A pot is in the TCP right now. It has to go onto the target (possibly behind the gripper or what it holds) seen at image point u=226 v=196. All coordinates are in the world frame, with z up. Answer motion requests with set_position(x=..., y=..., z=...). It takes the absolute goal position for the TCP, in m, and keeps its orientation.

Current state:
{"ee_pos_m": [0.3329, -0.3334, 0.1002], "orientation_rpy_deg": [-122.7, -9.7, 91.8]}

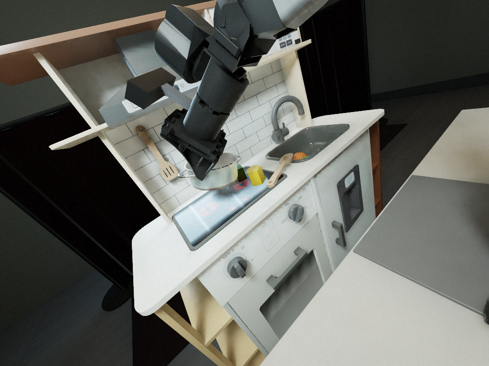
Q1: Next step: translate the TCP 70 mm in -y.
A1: set_position(x=0.3329, y=-0.4034, z=0.1002)
